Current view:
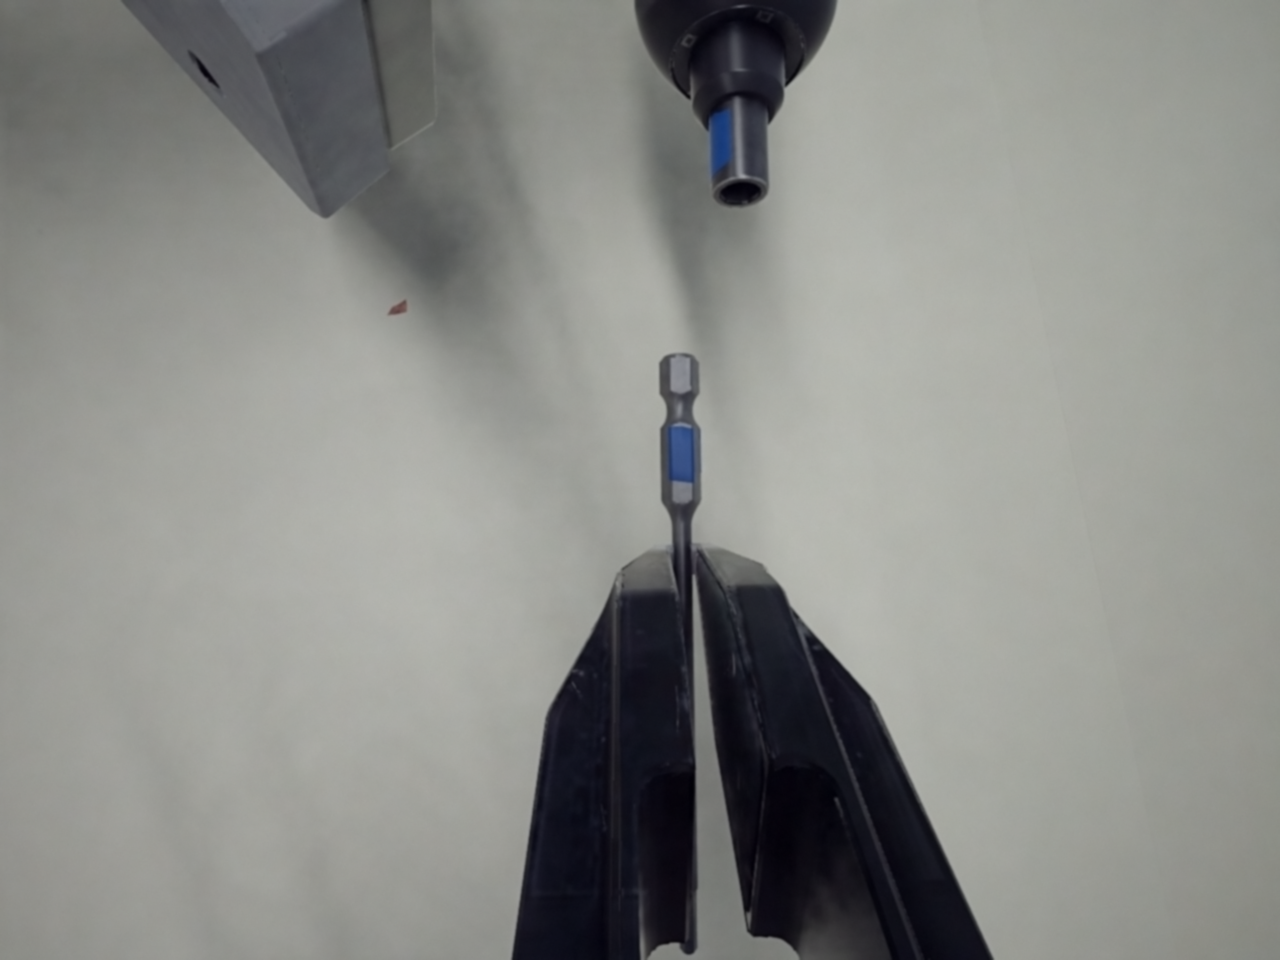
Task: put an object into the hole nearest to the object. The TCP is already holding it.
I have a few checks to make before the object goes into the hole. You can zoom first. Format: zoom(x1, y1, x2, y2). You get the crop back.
zoom(420, 50, 920, 550)
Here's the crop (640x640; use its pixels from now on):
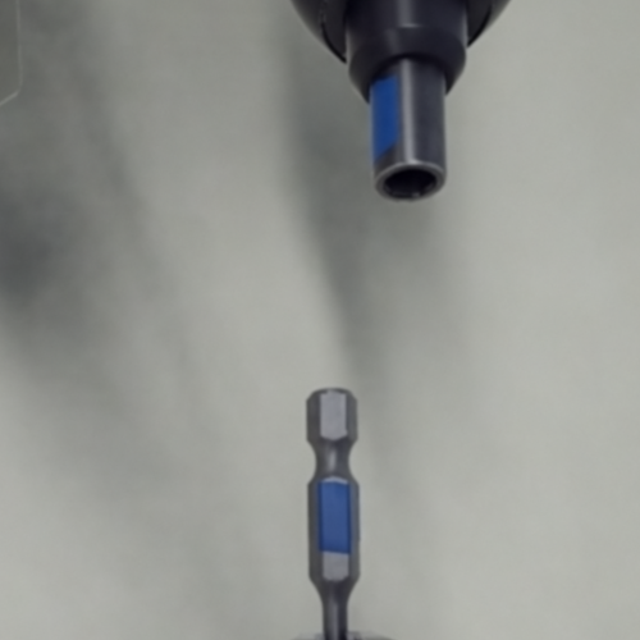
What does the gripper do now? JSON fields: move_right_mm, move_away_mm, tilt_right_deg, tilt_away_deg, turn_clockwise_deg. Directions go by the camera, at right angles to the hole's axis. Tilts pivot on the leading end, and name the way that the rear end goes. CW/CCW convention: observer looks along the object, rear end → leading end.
{"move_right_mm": 11.3, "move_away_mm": -0.9, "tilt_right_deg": 0, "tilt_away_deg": -2, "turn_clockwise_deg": 0}
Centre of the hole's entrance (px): [409, 184]
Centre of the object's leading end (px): [331, 392]
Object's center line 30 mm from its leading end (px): [334, 610]
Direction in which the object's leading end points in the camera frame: [-0.01, -1.00, 0.06]
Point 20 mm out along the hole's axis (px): [413, 325]
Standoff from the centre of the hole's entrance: 29 mm
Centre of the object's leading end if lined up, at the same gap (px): [414, 386]
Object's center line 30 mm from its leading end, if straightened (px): [334, 610]
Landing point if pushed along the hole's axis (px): [328, 193]
